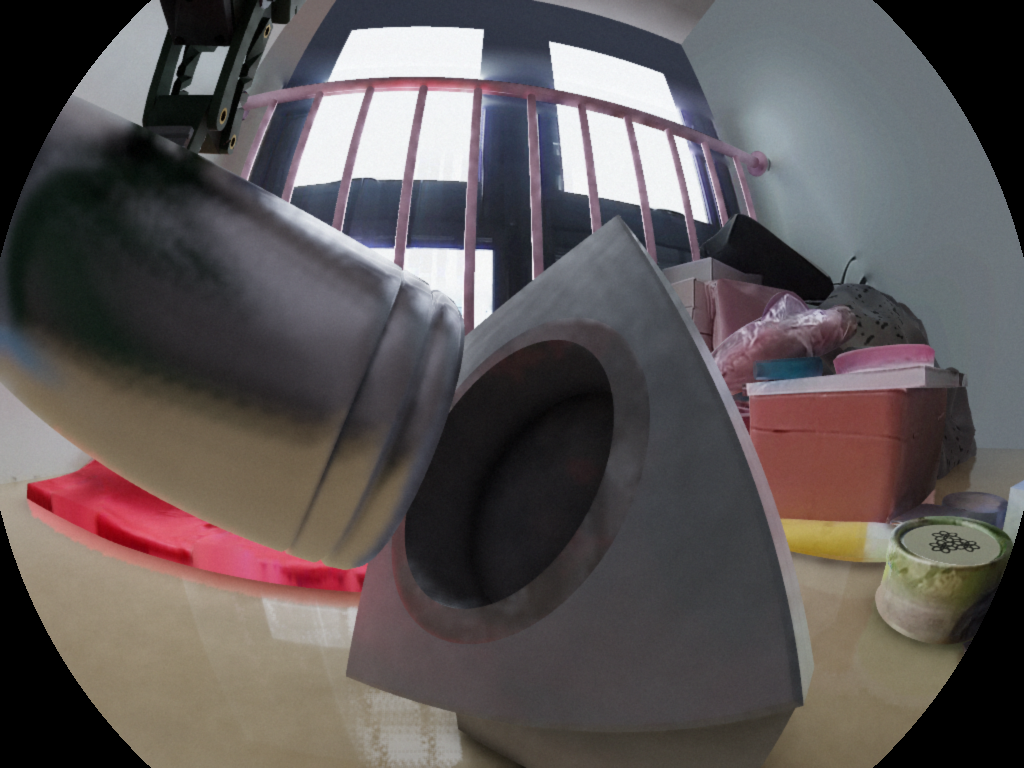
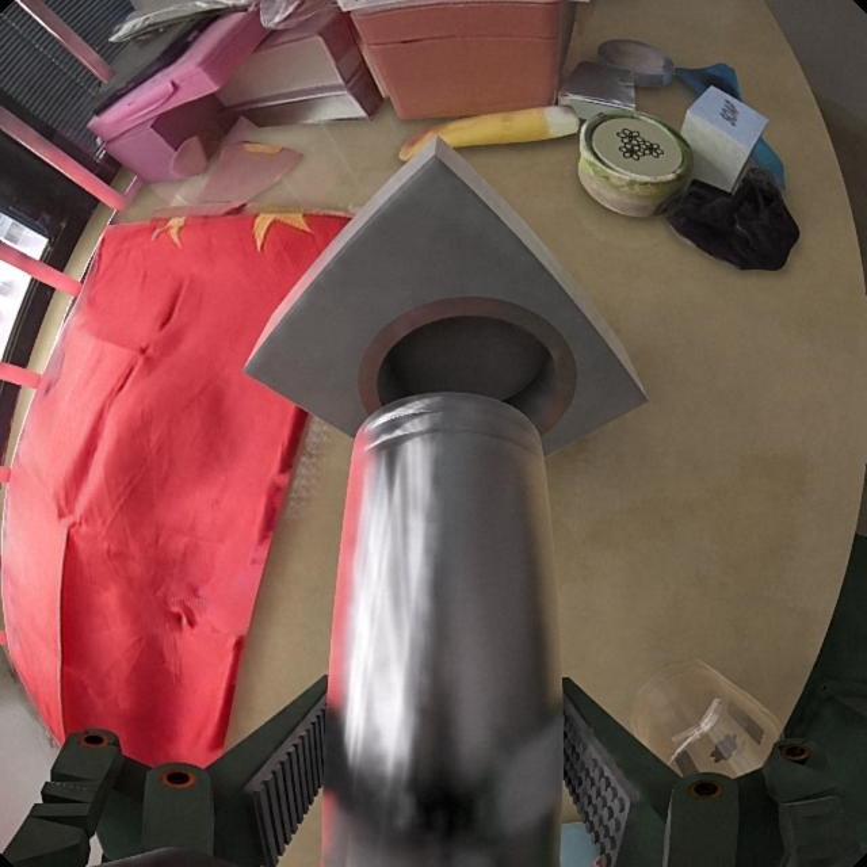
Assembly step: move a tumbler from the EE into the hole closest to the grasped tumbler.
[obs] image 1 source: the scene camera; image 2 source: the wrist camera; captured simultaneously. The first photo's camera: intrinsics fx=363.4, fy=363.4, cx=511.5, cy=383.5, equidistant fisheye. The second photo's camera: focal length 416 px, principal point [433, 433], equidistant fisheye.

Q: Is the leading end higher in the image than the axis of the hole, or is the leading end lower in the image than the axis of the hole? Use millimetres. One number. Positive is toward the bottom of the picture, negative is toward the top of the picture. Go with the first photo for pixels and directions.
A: +5.1

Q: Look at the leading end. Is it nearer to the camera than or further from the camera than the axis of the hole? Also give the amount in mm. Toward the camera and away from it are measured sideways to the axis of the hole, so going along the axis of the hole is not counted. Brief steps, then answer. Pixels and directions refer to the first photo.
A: The first photo: leading end at [390, 431], hole at [485, 460]
The second photo: leading end at [447, 445], hole at [468, 392]
Let g be the gap along the axis, d the offset away from the first photo's camera, and s the offset downward in the first photo
s ≈ 5.1 mm
In the first photo it looks 21.3 mm out along the axis: 0.85 g + 0.52 d - 0.02 s = 21.3
In the second photo it looks -7.8 mm across the axis (right is positive): -1.0 d + 0.03 s = -7.8
Solving: g = 20.3 mm, d = 8.0 mm
Answer: Further, 8.0 mm

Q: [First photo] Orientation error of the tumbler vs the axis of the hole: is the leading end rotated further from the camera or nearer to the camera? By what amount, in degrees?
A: Nearer, 1°
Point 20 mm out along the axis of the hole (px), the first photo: [413, 417]
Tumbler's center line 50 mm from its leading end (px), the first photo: [188, 330]
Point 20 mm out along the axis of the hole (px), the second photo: [470, 434]
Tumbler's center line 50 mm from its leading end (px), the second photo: [446, 592]
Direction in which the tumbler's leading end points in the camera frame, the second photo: [0.02, -0.84, 0.55]
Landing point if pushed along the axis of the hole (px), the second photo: [447, 403]
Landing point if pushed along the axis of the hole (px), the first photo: [460, 471]

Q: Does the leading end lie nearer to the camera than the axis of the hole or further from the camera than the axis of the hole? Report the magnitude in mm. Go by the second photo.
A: Further, 5.7 mm

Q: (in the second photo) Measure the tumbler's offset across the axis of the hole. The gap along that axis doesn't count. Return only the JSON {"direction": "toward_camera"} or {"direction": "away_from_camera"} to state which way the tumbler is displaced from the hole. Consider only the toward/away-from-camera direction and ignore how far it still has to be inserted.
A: {"direction": "away_from_camera"}

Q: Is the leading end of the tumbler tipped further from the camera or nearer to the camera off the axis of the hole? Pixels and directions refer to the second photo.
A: Nearer

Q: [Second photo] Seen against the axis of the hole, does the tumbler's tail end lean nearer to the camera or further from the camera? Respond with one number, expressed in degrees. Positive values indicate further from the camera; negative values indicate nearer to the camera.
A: +7
